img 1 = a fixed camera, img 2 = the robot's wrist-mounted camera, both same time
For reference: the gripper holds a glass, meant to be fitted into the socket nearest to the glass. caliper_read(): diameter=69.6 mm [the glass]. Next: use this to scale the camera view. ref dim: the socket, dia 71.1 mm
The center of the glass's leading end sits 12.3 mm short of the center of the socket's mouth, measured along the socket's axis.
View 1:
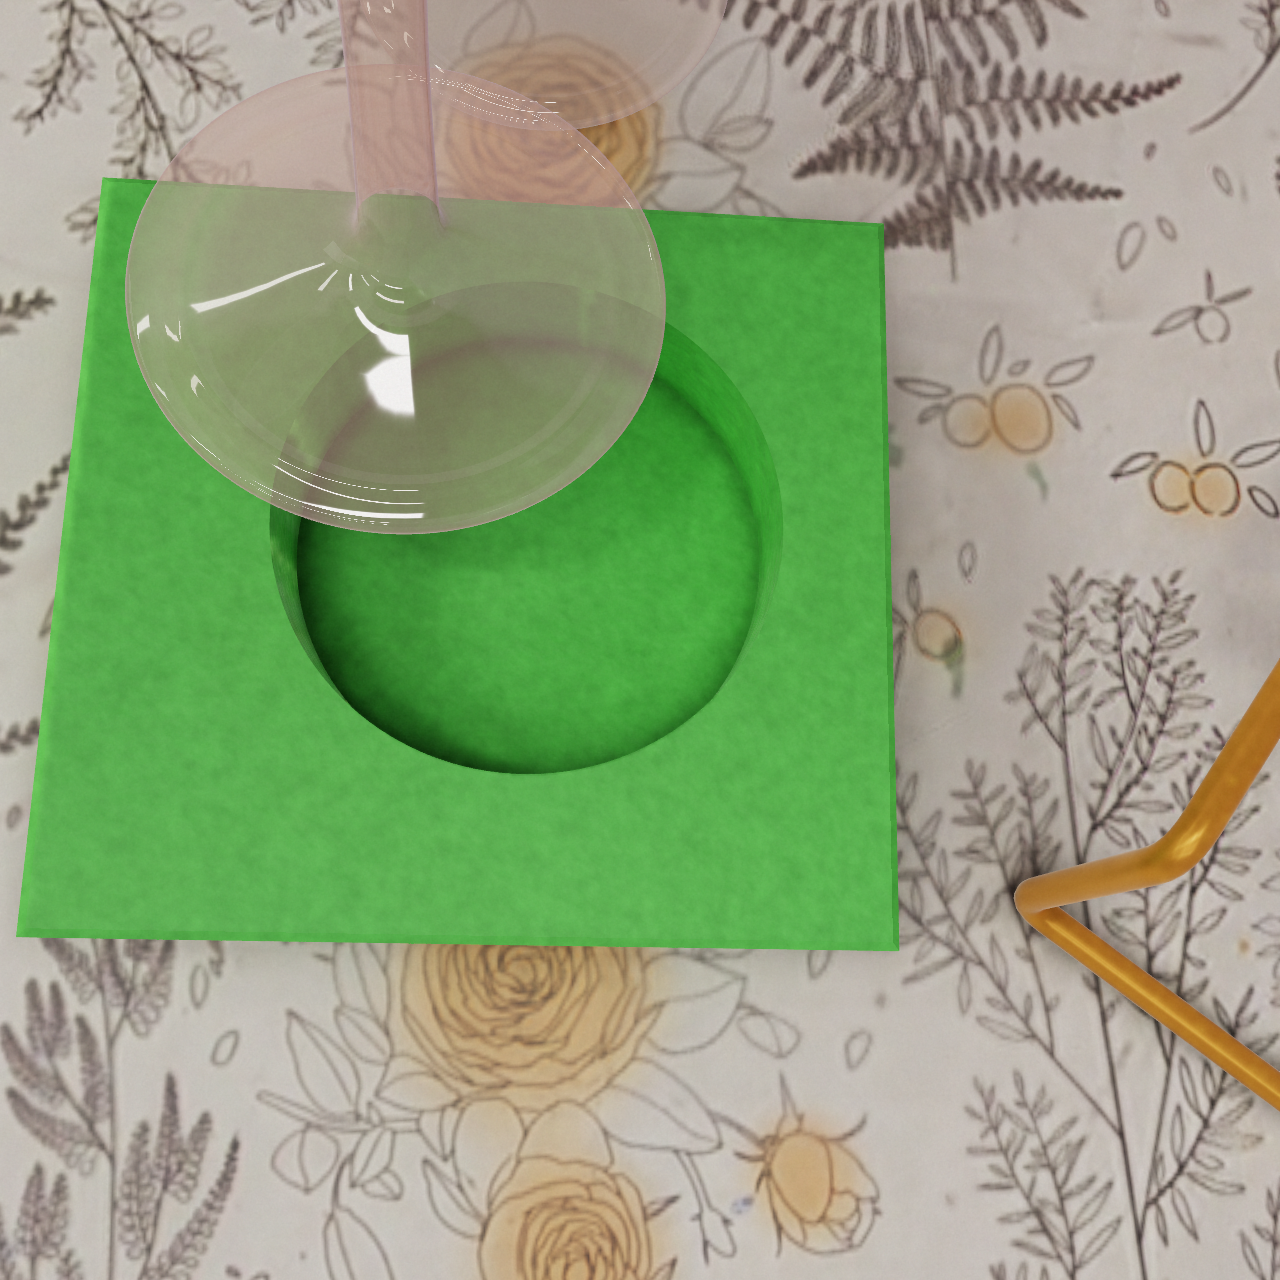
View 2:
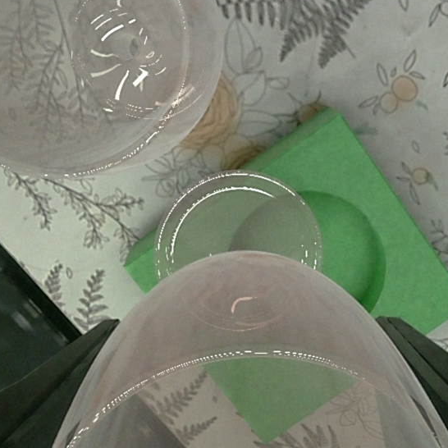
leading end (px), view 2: [238, 253]
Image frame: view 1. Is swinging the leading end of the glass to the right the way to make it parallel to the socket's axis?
yes
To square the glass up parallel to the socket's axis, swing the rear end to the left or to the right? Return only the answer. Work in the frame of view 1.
left
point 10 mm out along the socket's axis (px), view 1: [530, 495]
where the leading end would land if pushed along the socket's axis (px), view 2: [238, 245]
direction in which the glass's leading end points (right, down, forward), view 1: [-0.14, 0.29, 0.95]
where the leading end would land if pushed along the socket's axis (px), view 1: [413, 333]
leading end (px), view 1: [404, 293]
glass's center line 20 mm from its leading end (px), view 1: [397, 198]
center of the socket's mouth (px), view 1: [530, 518]
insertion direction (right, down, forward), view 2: [-0.07, -0.18, 0.98]
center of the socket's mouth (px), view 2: [306, 270]
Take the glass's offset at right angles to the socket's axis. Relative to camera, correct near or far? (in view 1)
Near
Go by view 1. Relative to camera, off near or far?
Far
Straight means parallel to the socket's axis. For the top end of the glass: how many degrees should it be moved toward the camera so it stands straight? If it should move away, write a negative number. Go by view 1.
+5°
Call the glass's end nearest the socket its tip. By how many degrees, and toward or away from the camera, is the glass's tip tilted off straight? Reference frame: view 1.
5 degrees, toward the camera.
